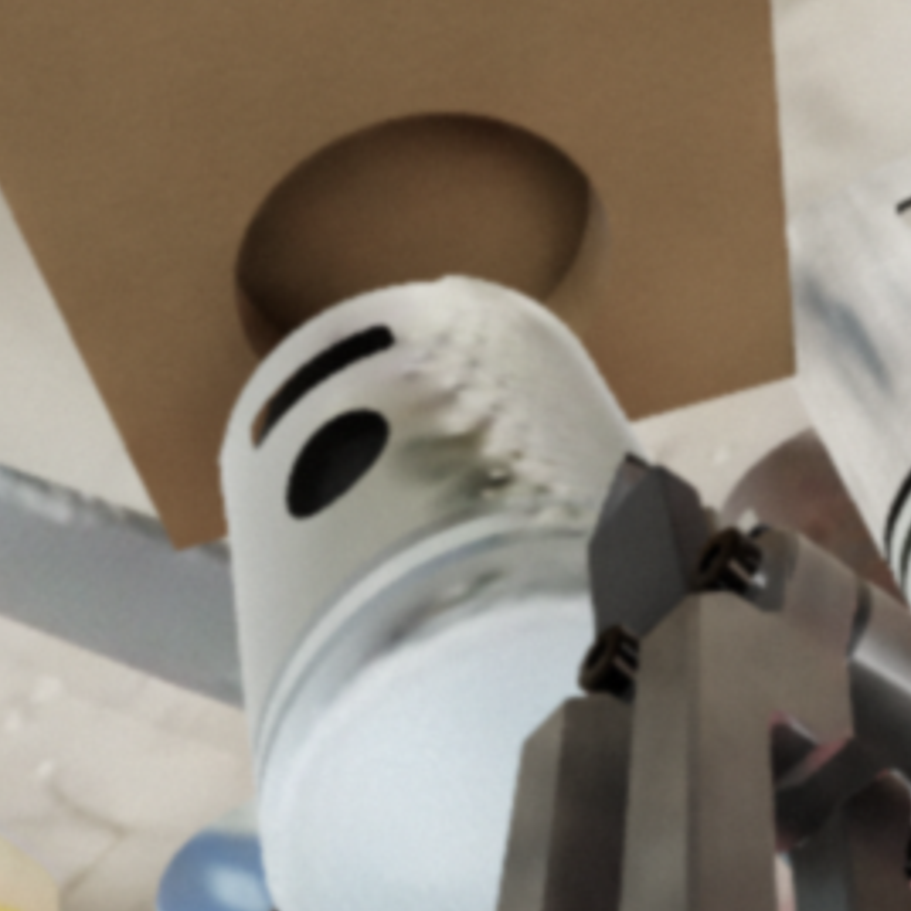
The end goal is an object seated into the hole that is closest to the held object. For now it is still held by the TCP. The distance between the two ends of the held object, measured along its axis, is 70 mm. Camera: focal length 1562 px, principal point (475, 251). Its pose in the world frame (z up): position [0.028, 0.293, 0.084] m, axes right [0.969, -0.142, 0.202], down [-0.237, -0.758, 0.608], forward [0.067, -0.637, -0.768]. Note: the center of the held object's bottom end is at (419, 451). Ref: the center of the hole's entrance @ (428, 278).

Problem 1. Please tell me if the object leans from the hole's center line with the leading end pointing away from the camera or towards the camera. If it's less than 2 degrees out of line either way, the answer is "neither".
away

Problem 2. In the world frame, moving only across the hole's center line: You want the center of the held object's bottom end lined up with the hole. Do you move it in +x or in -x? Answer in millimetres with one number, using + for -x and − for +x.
-7.3

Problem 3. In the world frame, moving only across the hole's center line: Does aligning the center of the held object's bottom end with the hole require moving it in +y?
yes

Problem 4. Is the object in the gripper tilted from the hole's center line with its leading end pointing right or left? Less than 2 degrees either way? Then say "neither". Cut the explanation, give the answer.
left

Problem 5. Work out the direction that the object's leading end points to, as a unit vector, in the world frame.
[-0.05, -0.20, -0.98]

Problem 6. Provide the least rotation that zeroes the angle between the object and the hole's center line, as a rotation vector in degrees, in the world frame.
[11, -3, 0]

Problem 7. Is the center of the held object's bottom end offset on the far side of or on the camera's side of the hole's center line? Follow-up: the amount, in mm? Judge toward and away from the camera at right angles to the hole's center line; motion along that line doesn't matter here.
far side, 12.0 mm

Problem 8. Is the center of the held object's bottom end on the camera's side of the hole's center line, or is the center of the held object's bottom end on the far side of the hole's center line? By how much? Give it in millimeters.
far side, 12.0 mm

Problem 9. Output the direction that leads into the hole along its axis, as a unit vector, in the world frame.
[0.00, 0.00, -1.00]
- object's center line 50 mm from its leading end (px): (499, 692)
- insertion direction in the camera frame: [-0.20, -0.61, 0.77]
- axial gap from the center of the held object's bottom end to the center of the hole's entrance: 22.1 mm
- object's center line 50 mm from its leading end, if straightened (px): (493, 753)
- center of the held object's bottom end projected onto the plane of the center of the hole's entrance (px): (394, 349)
